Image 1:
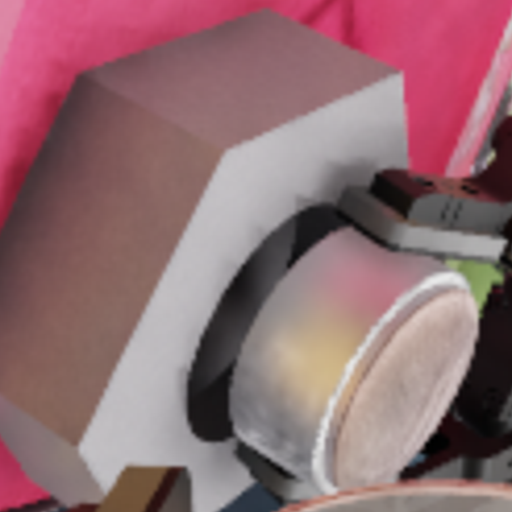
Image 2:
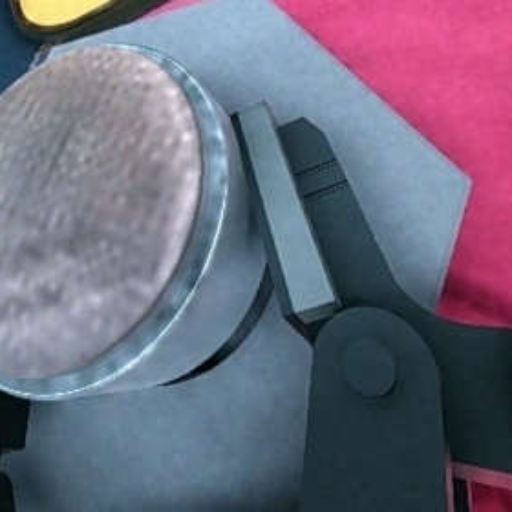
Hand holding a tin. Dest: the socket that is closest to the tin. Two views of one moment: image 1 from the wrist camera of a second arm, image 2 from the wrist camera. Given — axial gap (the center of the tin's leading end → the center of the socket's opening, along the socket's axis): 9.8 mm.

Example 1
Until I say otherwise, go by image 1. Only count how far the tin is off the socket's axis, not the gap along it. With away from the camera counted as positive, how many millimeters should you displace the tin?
-1 mm

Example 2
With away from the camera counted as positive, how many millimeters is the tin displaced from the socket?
1 mm

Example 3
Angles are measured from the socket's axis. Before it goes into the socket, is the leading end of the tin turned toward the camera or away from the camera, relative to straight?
away

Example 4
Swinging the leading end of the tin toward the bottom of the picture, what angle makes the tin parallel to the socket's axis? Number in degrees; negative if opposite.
1
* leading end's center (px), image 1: [313, 336]
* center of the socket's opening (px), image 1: [272, 325]
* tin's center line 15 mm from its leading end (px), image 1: [364, 367]
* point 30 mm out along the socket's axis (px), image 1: [379, 387]
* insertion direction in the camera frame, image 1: [-0.84, -0.44, 0.32]
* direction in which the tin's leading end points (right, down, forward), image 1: [-0.81, -0.43, 0.39]
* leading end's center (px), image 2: [136, 219]
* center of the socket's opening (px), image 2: [147, 222]
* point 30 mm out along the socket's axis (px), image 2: [68, 200]
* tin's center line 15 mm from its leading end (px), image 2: [96, 202]
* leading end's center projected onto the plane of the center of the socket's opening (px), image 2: [156, 225]
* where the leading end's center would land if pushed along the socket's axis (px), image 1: [279, 316]
